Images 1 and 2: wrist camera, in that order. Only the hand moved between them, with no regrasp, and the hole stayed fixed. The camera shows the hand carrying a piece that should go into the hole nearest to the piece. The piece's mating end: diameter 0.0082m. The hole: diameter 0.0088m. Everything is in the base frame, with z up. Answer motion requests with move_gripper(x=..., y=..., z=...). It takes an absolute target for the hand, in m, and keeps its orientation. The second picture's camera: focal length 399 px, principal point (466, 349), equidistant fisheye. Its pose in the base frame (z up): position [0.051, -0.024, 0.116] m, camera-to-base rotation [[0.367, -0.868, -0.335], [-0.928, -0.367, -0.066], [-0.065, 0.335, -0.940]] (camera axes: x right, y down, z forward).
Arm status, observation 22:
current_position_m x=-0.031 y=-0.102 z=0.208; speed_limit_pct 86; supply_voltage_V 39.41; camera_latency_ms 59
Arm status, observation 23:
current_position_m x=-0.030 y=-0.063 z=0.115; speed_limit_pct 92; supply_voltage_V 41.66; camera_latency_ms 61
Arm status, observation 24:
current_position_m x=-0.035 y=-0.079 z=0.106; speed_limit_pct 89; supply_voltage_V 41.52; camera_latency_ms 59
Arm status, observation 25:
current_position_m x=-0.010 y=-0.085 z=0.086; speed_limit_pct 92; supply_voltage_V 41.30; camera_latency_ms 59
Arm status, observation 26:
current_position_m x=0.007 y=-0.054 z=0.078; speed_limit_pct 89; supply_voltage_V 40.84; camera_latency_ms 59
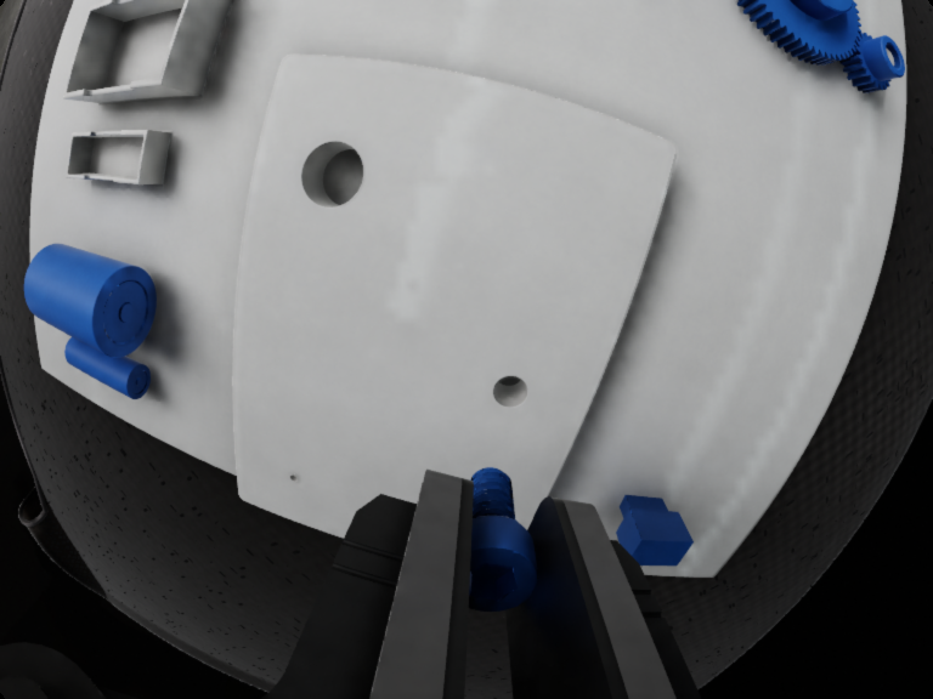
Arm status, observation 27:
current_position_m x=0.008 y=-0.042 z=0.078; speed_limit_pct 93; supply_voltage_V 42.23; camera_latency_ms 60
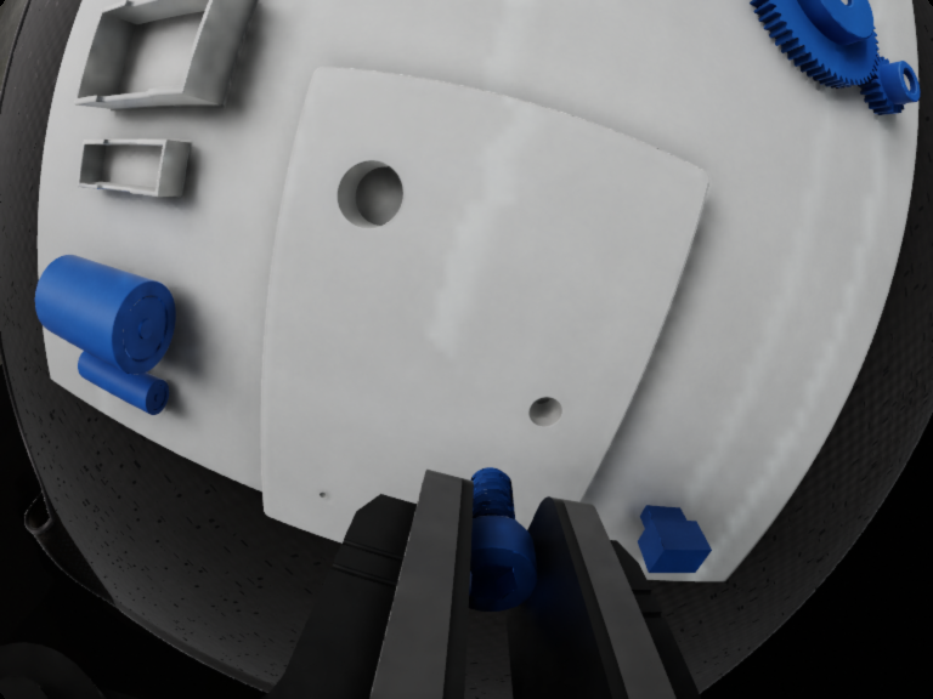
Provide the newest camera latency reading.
60 ms

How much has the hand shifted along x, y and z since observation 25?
x=0.018 y=0.043 z=-0.008
